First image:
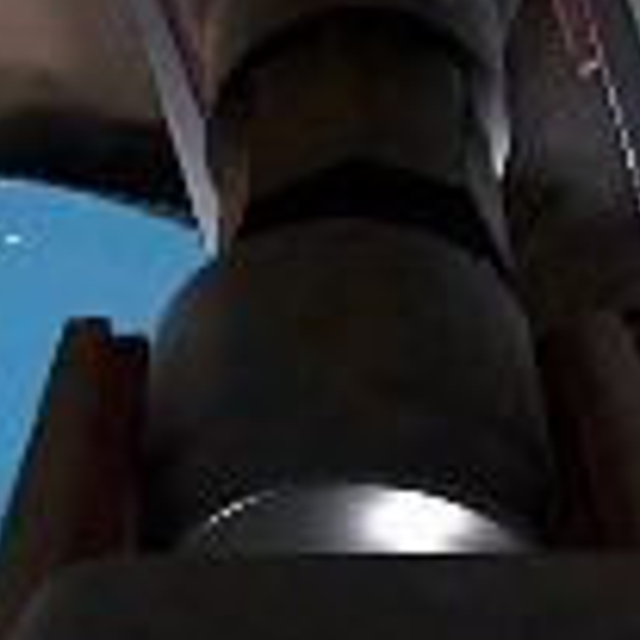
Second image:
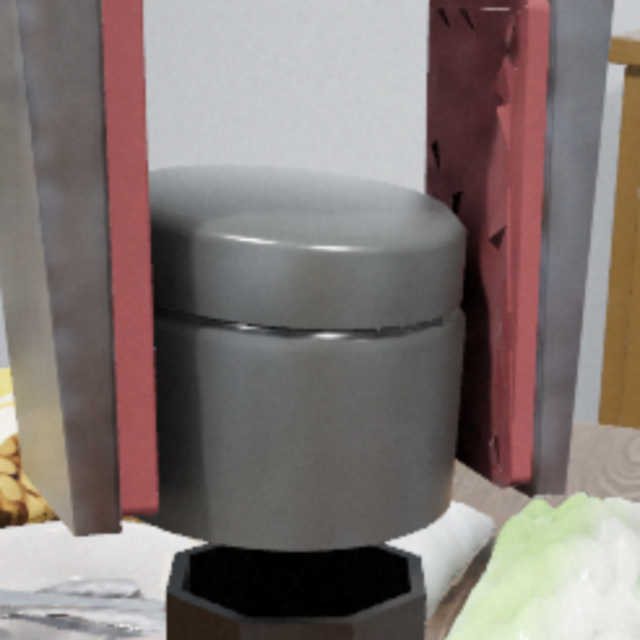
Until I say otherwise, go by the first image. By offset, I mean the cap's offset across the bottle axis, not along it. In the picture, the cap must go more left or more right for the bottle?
More right
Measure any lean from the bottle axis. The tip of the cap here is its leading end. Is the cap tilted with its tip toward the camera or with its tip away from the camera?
It's tilted 3° with its tip toward the camera.
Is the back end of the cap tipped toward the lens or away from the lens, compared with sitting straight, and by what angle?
Away from the lens, 3°
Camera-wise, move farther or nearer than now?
Nearer
